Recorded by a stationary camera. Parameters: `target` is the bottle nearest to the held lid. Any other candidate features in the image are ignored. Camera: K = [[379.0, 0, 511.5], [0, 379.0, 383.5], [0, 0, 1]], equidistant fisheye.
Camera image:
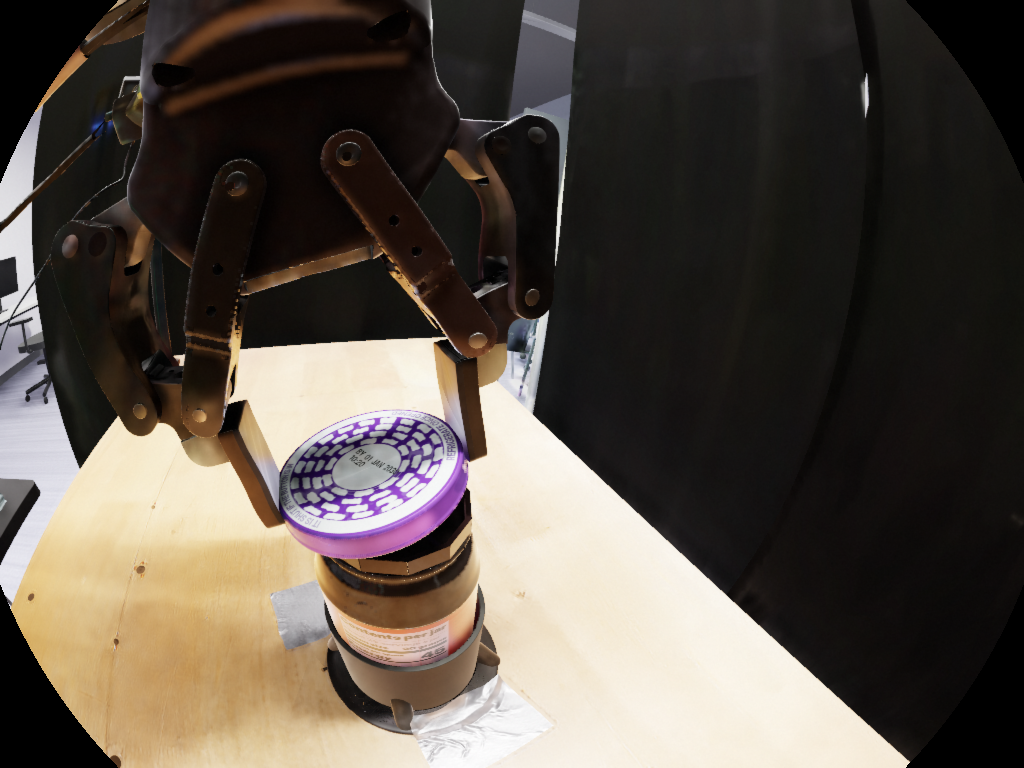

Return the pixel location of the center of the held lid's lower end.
(372, 481)

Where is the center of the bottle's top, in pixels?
(392, 500)

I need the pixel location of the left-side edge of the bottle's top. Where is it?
(313, 504)

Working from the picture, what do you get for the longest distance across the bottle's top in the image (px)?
158 px

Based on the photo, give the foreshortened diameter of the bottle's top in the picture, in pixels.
107 px

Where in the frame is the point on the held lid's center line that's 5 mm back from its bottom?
(367, 470)

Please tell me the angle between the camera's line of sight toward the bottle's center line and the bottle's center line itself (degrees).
49°

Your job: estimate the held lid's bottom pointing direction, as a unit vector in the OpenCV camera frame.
[0.08, 0.88, 0.47]

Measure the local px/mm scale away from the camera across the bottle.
1.8

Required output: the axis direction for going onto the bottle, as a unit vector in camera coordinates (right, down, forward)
[-0.12, 0.91, 0.39]

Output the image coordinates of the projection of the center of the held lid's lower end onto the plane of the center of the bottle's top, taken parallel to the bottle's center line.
(375, 509)

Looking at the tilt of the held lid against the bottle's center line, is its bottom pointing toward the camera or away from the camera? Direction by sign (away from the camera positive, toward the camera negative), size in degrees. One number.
1

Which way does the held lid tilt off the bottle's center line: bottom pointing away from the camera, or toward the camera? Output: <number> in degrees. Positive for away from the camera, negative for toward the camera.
1

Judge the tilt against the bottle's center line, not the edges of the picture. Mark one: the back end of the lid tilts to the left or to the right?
left

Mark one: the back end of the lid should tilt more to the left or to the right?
right

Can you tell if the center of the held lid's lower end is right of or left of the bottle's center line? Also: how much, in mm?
left, 7 mm

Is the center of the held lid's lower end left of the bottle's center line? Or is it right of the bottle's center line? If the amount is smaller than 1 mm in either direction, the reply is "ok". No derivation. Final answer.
left

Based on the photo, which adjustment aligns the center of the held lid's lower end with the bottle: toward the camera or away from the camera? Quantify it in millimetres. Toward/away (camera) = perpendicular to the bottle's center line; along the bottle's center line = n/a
away, 4 mm

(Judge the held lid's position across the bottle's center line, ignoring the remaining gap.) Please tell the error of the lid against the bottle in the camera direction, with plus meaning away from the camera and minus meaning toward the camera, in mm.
-4 mm
